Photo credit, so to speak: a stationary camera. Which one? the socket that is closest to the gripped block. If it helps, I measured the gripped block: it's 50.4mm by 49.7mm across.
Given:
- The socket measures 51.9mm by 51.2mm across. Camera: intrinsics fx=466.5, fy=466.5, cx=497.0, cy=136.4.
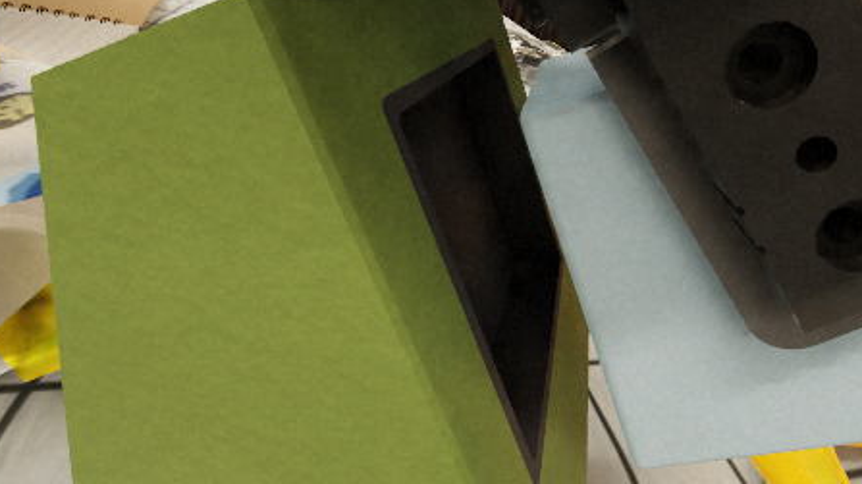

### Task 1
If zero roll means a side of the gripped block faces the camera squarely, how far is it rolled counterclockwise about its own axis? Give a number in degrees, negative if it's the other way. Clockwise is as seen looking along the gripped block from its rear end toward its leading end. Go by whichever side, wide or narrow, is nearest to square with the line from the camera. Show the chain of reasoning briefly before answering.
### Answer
Across its leading end, its midline runs from (529, 76) to (614, 345)
Square to the camera, that would run from (537, 80) to (618, 381)
So it's rolled about 26° counterclockwise
So: 26
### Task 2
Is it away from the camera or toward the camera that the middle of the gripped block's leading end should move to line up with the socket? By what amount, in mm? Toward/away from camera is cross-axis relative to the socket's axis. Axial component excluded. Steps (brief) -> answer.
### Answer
Leading end at (575, 220), socket at (509, 213)
Gap along the axis ≈ 10.6 mm
Pushed straight in, it lands at (515, 232)
Its miss has a component of 1.7 px away from the camera
Scale that way ≈ 1.65 px/mm
Offset = 1.7 / 1.65 = 1.0 mm
So: toward, 1.0 mm
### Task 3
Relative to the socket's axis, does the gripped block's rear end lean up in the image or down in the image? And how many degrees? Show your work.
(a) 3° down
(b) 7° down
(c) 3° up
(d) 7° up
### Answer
Leading end at (575, 220)
10 mm back along its center line: (635, 206)
If it were straight, that would be at (636, 209)
The difference has a component of 3.1 px up in the image
At about 6.33 px/mm, that's 3.1 / 6.33 = 0.5 mm
Its rear end leans asin(0.5 / 10) = 3° that way, so its leading end points down in the image
So: c
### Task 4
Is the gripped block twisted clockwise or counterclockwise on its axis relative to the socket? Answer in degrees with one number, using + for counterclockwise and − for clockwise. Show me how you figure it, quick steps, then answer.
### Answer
Across its leading end, its midline runs from (529, 76) to (614, 345)
Matched to the socket, that would run from (529, 77) to (614, 342)
So it's rolled about 2° clockwise
So: -2
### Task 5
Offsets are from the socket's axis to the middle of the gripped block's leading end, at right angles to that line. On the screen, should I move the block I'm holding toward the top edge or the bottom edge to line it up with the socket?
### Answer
top
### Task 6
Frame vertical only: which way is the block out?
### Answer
Toward the bottom
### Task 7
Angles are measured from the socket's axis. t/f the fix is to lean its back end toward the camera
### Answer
true
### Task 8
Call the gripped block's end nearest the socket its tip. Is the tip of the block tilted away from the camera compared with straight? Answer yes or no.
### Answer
no
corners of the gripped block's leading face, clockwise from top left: (536, 58), (602, 268), (636, 481), (515, 113)
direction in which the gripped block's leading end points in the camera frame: [-0.94, 0.27, 0.20]
